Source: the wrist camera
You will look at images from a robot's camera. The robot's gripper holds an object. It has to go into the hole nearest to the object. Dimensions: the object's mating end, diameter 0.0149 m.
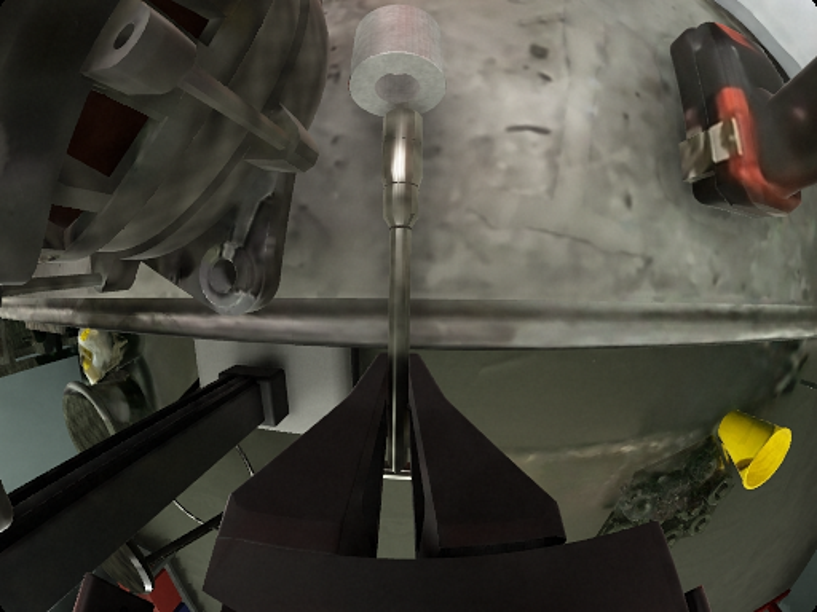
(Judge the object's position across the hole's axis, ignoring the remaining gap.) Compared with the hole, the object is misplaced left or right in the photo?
Right
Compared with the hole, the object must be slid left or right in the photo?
Left
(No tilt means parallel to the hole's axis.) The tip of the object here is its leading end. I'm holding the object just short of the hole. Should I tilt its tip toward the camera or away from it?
Away from the camera.
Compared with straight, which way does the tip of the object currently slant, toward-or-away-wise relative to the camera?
Toward the camera
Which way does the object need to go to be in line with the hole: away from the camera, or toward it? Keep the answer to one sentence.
It needs to go toward the camera.
